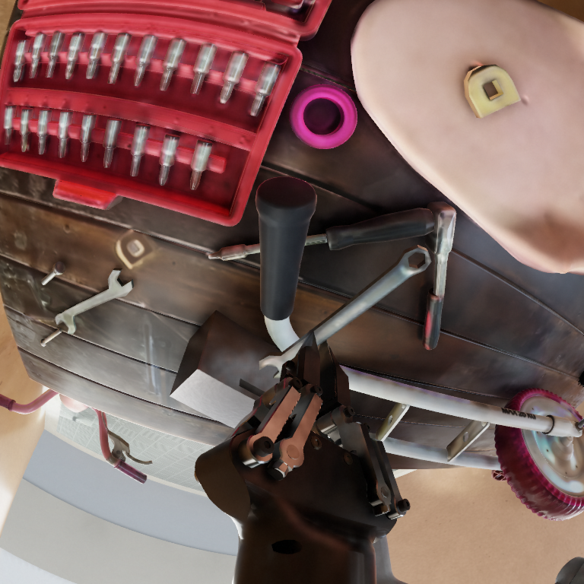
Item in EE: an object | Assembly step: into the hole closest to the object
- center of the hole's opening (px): (254, 390)
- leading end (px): (266, 372)
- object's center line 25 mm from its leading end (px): (286, 358)
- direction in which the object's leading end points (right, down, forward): [-0.65, 0.58, 0.50]
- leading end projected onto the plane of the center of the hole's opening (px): (255, 380)
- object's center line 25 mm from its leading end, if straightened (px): (287, 356)
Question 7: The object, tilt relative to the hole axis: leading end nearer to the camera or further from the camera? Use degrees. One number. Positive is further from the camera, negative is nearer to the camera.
6
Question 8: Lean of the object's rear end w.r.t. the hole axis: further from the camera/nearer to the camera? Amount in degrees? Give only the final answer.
6 degrees nearer
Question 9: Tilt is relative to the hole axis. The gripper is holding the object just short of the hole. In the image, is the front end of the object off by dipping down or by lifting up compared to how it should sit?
up
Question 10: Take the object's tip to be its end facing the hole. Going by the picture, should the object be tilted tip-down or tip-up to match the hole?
tip-down
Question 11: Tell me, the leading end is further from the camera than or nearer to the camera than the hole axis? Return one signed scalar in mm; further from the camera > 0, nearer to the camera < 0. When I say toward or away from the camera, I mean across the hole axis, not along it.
7.8
